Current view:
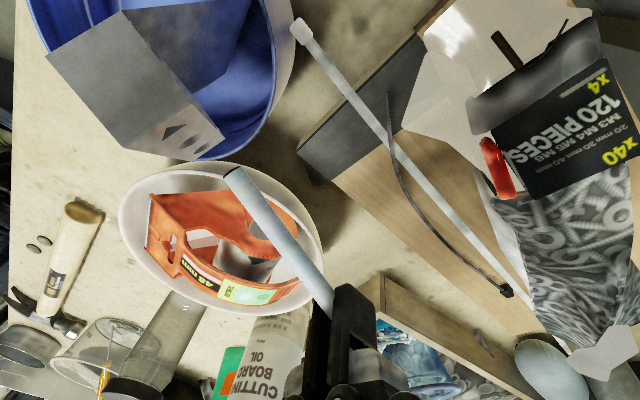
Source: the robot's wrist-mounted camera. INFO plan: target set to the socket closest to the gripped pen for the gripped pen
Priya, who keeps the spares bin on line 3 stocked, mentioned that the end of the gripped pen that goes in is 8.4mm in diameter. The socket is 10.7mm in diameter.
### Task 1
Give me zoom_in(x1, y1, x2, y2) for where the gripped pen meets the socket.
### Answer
zoom_in(140, 80, 310, 250)
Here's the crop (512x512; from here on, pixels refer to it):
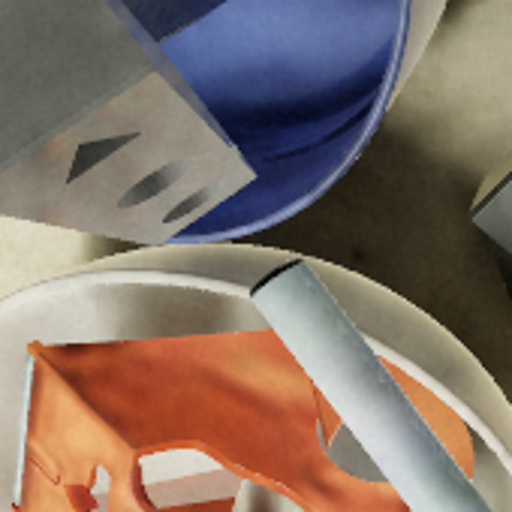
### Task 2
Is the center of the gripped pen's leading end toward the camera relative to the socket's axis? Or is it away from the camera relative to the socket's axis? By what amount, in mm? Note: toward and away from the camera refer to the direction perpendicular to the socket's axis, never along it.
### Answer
away, 2 mm
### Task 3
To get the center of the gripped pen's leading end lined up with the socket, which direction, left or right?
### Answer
left
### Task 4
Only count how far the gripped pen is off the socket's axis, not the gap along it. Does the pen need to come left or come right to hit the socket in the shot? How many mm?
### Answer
Left, 4 mm
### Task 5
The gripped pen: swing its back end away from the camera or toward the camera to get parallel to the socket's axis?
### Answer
away
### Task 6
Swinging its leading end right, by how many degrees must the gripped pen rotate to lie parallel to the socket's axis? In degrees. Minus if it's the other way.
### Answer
-1
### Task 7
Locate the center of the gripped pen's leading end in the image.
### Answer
(274, 274)
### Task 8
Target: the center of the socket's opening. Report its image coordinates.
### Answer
(156, 183)
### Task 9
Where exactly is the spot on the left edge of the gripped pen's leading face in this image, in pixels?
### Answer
(246, 293)
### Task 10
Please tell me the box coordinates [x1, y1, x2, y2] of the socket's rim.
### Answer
[116, 157, 193, 209]
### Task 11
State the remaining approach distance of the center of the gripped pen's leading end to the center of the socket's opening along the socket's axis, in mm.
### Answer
17 mm
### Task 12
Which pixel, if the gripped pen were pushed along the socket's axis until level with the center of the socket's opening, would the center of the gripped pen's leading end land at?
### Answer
(189, 165)
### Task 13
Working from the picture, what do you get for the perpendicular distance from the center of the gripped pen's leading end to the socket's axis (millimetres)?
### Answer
5 mm
